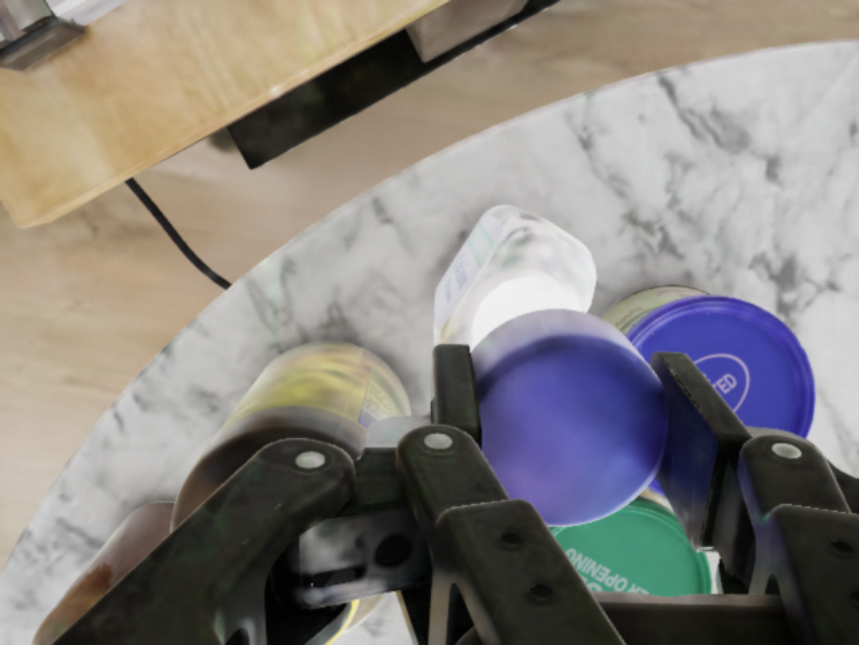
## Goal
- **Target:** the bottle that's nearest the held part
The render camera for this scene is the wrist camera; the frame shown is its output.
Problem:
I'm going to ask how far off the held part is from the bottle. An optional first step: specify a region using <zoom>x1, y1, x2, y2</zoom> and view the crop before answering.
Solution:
<zoom>400, 140, 810, 550</zoom>
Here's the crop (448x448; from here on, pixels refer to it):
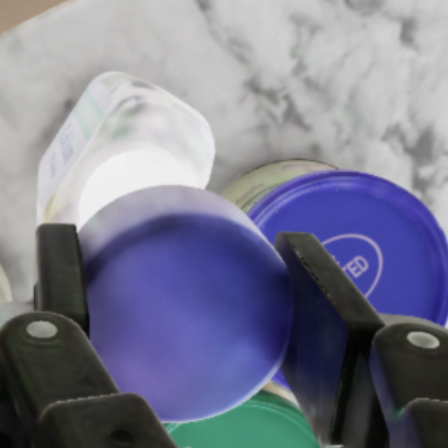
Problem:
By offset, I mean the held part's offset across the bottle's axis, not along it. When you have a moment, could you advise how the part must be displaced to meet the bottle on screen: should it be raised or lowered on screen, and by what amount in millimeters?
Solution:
Lowered, 7.1 mm
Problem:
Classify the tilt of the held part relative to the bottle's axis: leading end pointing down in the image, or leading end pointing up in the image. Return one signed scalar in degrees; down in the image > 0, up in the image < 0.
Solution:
-6
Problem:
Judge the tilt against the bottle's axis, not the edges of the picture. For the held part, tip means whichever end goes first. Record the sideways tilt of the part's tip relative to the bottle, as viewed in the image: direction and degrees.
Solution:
Left, 2°
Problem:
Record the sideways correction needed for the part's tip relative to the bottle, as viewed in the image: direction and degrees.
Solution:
Right, 2°
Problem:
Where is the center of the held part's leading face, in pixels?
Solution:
(164, 283)
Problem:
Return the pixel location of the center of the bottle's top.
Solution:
(140, 211)
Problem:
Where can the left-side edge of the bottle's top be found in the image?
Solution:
(77, 211)
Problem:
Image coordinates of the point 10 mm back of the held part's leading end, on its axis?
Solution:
(174, 306)
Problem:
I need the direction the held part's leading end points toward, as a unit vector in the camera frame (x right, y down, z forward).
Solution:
[-0.05, -0.31, 0.95]
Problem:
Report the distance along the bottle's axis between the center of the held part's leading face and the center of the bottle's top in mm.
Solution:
Hard to tell from nearly end-on: roughly 80 to 108 mm. A side view would settle it.
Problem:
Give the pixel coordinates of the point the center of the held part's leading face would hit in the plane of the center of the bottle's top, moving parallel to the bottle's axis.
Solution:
(117, 187)
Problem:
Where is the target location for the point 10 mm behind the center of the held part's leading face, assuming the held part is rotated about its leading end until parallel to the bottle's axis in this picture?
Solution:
(172, 300)
